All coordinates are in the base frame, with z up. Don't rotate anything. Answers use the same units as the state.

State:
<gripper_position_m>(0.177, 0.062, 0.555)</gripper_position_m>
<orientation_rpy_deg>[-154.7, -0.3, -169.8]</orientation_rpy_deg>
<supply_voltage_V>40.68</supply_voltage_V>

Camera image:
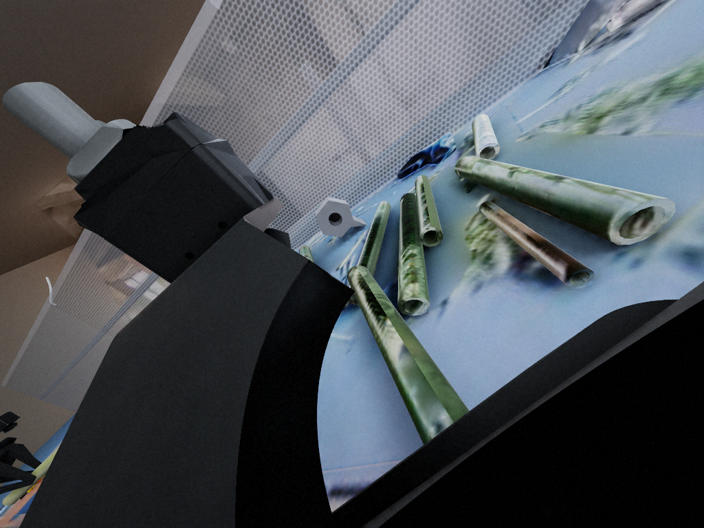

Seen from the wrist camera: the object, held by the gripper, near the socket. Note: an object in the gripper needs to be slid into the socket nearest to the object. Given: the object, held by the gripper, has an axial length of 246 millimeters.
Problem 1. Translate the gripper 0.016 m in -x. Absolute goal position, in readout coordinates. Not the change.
(0.161, 0.062, 0.555)
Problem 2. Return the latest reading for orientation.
[-154.7, -0.3, -169.8]
